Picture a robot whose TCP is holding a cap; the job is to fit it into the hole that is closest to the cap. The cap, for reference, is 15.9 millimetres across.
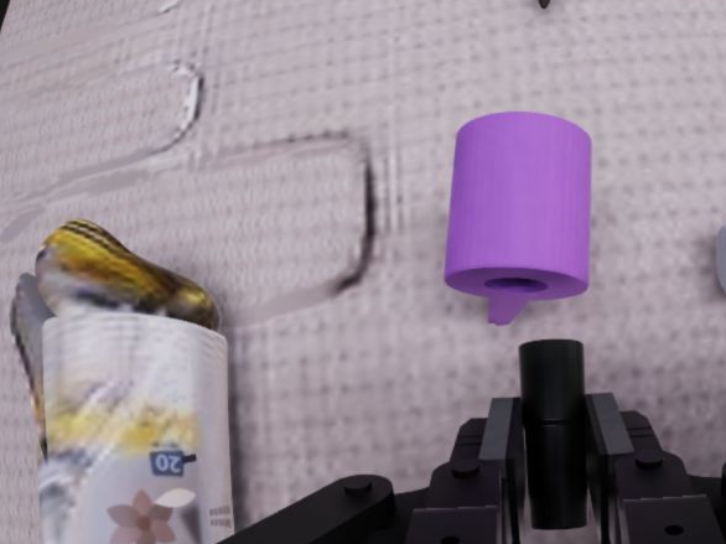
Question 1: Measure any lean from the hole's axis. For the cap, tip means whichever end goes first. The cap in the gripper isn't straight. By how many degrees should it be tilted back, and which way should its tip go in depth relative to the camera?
3.4°, tip toward the camera
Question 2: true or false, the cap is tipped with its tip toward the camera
false
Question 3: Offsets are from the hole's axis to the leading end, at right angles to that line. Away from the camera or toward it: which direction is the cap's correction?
Away from the camera.
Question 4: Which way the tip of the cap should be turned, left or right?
It should be turned to the right.
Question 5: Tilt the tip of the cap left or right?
Right
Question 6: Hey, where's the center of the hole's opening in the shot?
[516, 285]
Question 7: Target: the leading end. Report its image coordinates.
[550, 345]
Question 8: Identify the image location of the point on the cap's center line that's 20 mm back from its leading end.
[554, 427]
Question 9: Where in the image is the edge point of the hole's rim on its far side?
[516, 292]
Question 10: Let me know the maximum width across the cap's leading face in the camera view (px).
66
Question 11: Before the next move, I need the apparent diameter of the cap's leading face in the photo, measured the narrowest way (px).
13
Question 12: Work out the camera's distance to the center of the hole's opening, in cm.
16.8 cm
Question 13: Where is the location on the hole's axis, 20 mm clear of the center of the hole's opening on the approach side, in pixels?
[512, 362]
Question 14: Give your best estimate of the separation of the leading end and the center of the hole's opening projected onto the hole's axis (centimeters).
1.62
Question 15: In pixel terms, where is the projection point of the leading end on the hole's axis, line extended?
[513, 347]
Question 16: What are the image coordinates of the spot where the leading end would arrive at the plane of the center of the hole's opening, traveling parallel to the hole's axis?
[553, 280]
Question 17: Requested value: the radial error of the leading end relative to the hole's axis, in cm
1.18
